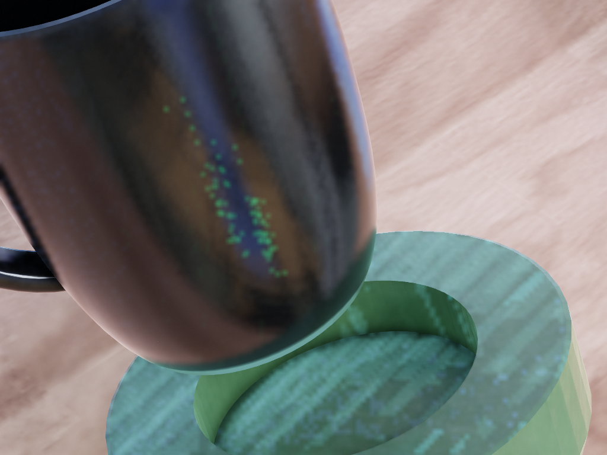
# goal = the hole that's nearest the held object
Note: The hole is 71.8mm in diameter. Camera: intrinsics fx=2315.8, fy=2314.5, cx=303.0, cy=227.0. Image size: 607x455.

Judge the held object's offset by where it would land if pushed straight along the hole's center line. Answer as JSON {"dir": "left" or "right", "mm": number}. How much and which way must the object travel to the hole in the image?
{"dir": "right", "mm": 12}
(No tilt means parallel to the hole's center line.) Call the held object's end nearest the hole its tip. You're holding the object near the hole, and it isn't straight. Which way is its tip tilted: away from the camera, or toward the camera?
away
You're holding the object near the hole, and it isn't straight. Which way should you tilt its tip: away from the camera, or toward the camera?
toward
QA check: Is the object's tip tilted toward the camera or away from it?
The tip is tilted 2° away from the camera.
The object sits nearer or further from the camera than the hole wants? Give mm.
Nearer, 17 mm.
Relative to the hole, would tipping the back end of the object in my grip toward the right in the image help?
Yes
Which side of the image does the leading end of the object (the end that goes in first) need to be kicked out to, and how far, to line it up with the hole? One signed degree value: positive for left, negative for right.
4°
